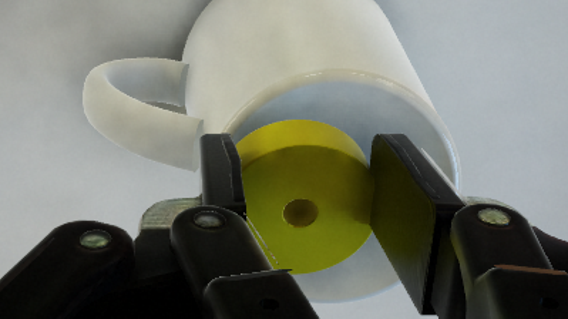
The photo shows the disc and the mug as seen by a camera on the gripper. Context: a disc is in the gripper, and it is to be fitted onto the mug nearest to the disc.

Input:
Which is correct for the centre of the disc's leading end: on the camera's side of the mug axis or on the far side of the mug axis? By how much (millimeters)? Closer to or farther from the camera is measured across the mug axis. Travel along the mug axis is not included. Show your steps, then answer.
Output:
Leading end at (292, 184), mug at (332, 191)
Gap along the axis ≈ 10.0 mm
Pushed straight on, it lands at (288, 167)
Its miss has a component of 35.9 px towards the camera
Scale that way ≈ 3.69 px/mm
Offset = 35.9 / 3.69 = 9.7 mm
Final answer: Camera's side, 9.7 mm
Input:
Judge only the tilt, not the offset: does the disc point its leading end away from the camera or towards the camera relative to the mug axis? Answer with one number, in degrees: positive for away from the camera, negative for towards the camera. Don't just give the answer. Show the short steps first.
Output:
Leading end at (292, 184)
10 mm back along its center line: (299, 210)
If it were straight, that would be at (297, 203)
The difference has a component of 8.0 px away from the camera
At about 4.07 px/mm, that's 8.0 / 4.07 = 2.0 mm
Its rear end leans asin(2.0 / 10) = 12° that way, so its leading end points towards the camera
Final answer: -12
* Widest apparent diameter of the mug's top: 211 px
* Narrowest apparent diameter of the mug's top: 190 px
